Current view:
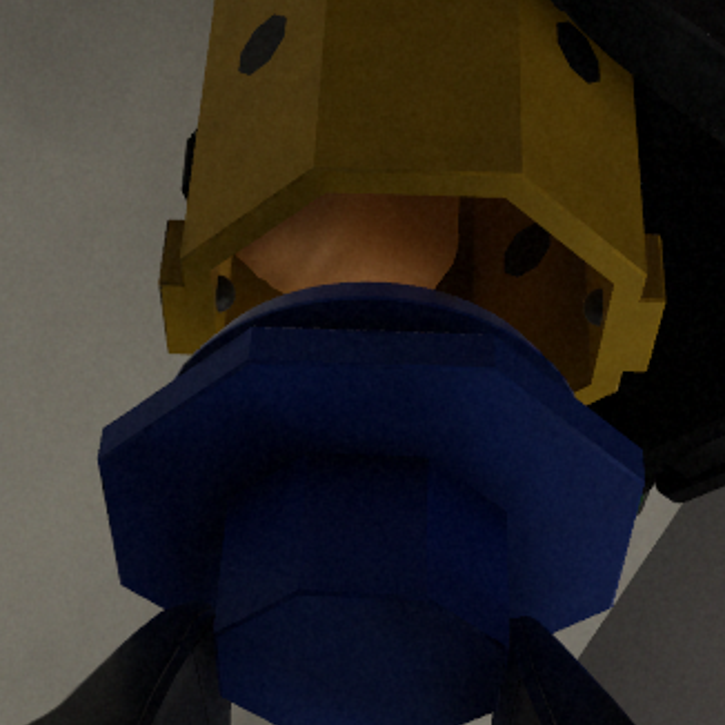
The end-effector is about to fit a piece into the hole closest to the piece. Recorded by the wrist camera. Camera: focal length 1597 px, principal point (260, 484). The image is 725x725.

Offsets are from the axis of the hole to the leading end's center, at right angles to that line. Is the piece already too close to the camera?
Yes

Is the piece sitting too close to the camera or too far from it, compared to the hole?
Too close

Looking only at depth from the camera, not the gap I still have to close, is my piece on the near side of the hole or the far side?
It's on the near side.

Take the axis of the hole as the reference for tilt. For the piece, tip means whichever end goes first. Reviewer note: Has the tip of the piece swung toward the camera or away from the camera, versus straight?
The tip has swung 4° away from the camera.

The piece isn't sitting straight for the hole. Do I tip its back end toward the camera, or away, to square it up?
Away

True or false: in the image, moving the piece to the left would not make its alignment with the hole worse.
False

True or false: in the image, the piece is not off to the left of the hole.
False

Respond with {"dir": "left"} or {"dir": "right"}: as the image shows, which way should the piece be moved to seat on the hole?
{"dir": "right"}
